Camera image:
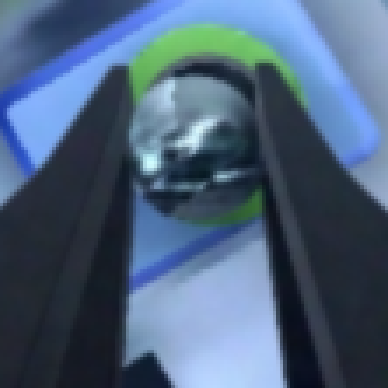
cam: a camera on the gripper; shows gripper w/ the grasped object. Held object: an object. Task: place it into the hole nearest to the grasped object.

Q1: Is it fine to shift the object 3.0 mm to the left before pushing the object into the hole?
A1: Not yet. That move goes the wrong way. Swing the object's back end 20° toward the top of the picture, pivoting on its leading end. Shift the object 3.0 mm to the right. Then slide it straight in.
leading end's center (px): [194, 132]
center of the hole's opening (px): [209, 125]
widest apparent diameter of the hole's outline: 128 px
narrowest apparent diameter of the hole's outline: 122 px
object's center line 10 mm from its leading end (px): [194, 164]
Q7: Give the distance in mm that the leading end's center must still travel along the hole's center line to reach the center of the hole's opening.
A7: Hard to tell when looking along the axis: probably 2 to 17 mm. A side view would settle it.
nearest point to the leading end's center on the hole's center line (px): [211, 135]
